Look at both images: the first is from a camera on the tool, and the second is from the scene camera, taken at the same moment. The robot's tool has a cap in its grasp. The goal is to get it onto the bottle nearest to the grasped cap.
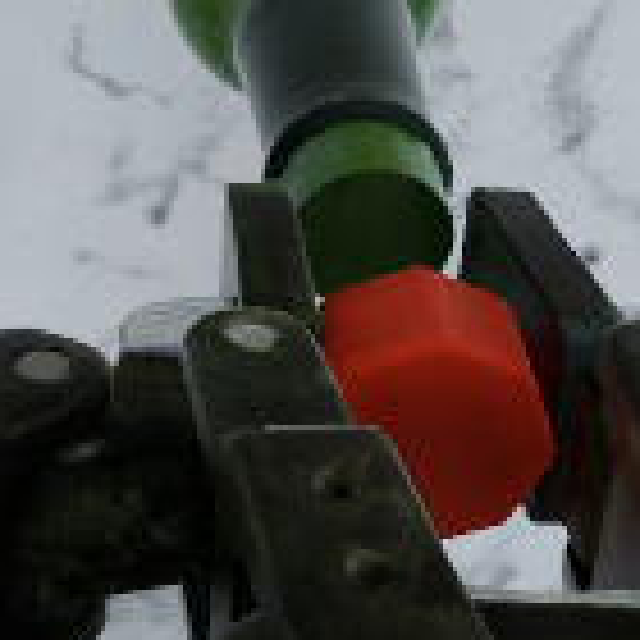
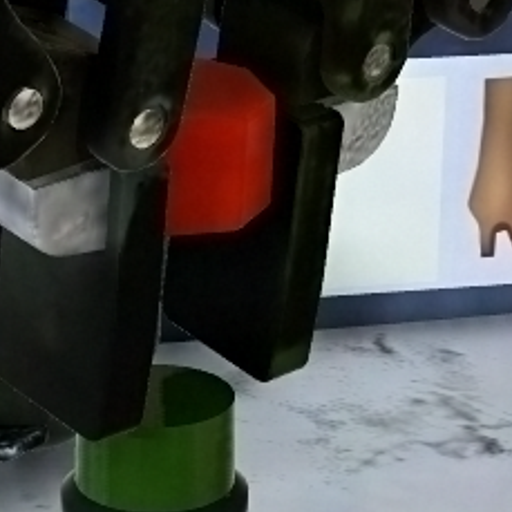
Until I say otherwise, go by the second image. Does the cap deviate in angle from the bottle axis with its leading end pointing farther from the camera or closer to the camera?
farther
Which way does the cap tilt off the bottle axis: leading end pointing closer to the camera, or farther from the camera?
farther
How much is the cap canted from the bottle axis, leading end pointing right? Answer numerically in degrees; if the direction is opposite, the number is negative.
-4
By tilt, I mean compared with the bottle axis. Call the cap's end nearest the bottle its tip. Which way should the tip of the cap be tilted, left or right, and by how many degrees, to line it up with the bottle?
Right, 4 degrees
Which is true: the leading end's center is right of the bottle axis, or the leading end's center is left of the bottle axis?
right
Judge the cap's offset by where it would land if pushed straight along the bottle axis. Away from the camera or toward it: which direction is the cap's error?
Toward the camera.
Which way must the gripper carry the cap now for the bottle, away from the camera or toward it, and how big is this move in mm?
Away from the camera, 1.3 mm.
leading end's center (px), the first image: [404, 369]
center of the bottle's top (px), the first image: [370, 241]
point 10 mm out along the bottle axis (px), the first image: [382, 290]
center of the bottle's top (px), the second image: [155, 394]
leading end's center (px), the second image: [169, 195]
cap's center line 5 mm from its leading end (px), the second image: [171, 158]
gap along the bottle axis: 27.0 mm
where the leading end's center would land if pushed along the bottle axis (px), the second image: [169, 398]
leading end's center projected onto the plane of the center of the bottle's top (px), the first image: [369, 227]
